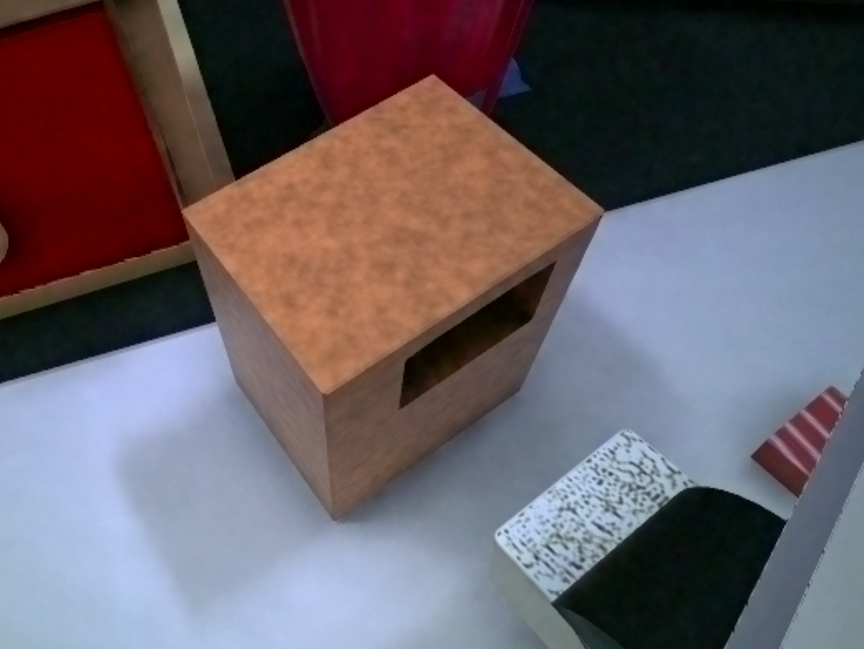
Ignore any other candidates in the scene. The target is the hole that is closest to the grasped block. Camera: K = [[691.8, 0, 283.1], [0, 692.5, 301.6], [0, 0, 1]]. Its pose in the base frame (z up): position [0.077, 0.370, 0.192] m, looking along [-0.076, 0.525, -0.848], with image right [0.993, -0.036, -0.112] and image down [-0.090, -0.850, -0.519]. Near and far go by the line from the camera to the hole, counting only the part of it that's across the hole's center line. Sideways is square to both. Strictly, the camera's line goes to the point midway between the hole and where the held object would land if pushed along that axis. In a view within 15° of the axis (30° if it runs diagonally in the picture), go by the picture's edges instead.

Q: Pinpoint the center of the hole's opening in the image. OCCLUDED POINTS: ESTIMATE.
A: (475,337)
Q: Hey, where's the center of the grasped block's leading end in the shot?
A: (552,501)
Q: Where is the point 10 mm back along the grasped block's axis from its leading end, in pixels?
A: (593,540)
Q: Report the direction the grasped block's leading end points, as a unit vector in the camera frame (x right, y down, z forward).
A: [-0.55, -0.58, 0.61]
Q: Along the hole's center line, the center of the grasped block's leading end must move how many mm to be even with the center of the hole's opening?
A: 30.6 mm
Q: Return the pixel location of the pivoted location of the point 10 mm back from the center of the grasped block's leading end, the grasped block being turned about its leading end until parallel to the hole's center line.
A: (591,543)
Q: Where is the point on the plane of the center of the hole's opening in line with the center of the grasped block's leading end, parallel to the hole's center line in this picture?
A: (451,388)
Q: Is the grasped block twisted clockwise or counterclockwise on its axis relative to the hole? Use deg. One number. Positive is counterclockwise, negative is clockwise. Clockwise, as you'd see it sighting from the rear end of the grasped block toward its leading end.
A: -1
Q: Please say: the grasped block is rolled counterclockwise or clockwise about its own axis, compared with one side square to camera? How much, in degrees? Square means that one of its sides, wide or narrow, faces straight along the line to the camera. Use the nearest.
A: Clockwise, 23 degrees
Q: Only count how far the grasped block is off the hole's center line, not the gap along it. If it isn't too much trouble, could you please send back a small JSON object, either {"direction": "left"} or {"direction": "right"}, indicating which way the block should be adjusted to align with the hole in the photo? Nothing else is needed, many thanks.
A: {"direction": "right"}
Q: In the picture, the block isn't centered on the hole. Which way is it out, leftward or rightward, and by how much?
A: Leftward, 10.9 mm
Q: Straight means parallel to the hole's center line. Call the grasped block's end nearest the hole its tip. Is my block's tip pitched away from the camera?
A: Yes.
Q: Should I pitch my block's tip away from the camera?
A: No.
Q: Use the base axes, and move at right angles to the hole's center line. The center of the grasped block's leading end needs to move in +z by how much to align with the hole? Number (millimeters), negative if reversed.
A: +19.5
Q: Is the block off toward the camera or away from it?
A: away
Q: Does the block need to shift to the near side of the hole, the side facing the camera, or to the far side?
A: near
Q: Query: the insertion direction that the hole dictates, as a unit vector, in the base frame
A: [-0.52, 0.85, 0.00]
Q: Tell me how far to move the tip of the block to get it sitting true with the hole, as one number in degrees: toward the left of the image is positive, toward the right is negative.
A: -5°
